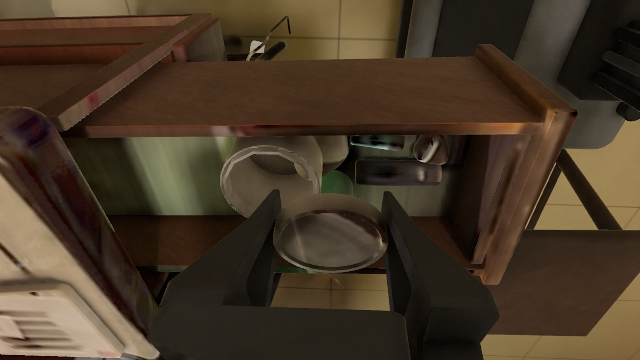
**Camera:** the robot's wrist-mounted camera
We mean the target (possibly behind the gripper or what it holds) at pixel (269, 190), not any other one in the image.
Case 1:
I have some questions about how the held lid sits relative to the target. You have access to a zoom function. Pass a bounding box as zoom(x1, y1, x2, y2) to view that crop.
zoom(110, 0, 470, 360)
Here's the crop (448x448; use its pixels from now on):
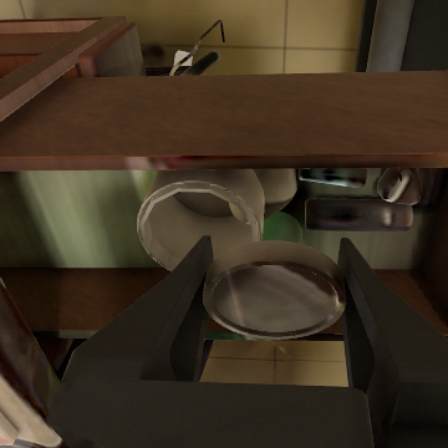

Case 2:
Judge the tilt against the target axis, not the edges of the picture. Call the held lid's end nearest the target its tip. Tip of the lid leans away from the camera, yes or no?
No

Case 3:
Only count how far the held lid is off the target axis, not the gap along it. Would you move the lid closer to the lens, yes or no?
Yes
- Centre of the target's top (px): (199, 237)
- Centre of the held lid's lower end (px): (274, 284)
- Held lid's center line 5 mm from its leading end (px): (274, 295)
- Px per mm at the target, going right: 2.5
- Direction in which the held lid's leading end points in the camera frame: [0.04, -0.73, 0.68]
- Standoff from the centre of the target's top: 13.6 mm
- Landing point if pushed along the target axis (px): (274, 261)
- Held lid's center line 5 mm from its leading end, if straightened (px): (274, 294)
